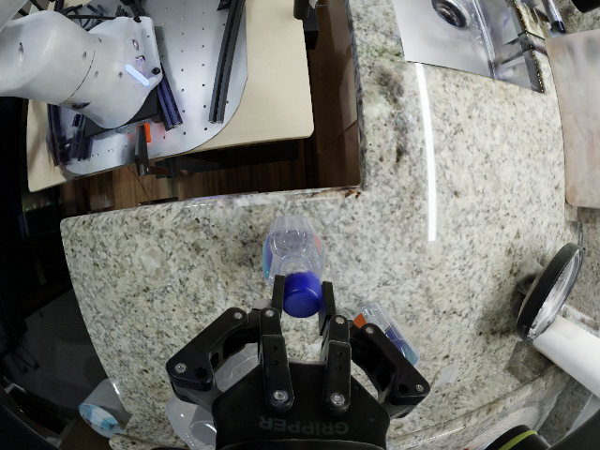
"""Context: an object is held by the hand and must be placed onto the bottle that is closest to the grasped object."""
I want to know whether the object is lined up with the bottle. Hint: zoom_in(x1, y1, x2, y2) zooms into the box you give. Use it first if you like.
zoom_in(240, 230, 340, 330)
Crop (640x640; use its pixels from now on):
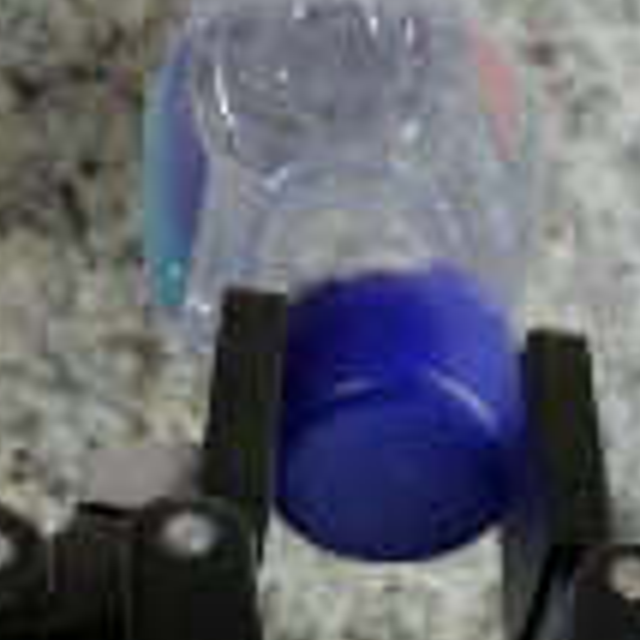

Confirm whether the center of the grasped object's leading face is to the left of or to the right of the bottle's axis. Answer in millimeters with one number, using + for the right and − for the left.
4

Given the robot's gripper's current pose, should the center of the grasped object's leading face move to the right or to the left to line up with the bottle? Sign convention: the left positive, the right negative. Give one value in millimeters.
4

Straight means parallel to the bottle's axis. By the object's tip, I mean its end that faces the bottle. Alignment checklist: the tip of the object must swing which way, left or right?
left

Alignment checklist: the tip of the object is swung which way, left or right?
right

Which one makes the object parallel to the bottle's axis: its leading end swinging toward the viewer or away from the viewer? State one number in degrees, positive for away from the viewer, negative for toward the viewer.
15

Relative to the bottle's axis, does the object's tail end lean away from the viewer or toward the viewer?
Away

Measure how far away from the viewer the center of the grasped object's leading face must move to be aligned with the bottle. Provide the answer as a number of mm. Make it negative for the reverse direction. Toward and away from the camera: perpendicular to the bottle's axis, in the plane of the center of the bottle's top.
-1

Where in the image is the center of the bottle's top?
(351, 314)

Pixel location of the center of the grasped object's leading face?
(390, 354)

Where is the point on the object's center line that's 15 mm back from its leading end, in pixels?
(390, 434)

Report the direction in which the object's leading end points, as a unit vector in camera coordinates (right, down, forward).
[0.00, -0.42, 0.91]

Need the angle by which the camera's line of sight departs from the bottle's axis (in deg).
21

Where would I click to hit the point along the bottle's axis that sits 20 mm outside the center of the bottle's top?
(356, 374)

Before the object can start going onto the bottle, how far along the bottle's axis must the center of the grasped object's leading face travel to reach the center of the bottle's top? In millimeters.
13 mm

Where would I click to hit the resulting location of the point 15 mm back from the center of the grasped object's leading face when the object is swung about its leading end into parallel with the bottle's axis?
(397, 404)

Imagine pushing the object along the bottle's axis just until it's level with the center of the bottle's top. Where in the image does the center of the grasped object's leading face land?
(385, 317)

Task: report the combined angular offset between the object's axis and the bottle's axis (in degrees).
16
